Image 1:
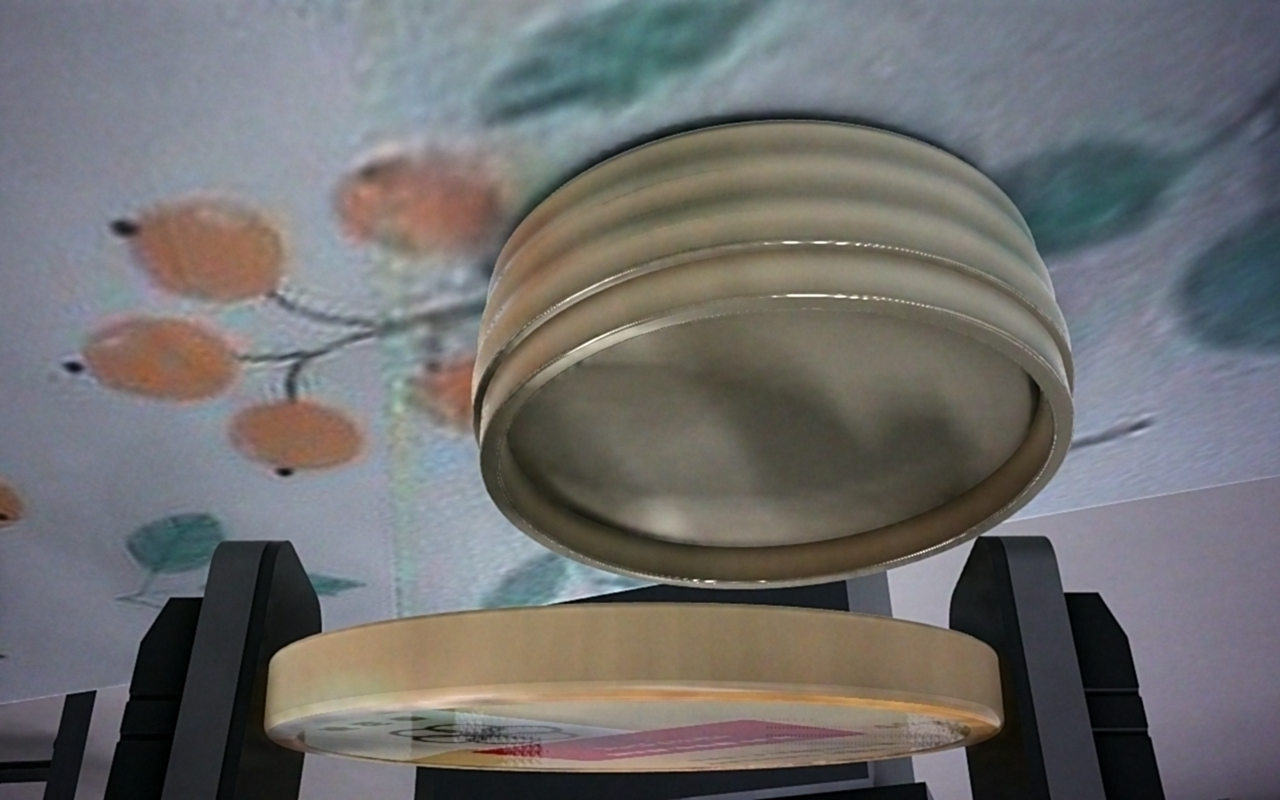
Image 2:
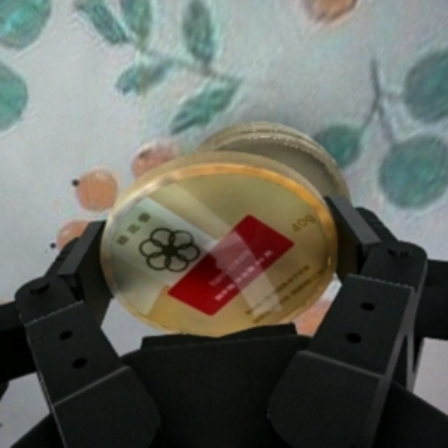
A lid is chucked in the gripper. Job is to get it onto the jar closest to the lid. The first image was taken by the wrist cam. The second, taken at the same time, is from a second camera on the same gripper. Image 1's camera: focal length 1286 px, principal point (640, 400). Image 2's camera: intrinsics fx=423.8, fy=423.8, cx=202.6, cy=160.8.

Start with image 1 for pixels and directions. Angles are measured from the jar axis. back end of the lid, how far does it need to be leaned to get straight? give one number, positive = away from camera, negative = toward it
-12°

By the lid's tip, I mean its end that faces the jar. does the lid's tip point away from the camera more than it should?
no

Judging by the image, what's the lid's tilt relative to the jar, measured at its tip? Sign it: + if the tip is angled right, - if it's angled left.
2°

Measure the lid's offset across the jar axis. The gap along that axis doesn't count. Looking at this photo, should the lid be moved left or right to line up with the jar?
It should be moved right.

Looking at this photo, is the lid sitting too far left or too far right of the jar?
It's sitting too far left.

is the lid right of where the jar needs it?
no

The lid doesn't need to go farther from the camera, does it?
Yes, it does.
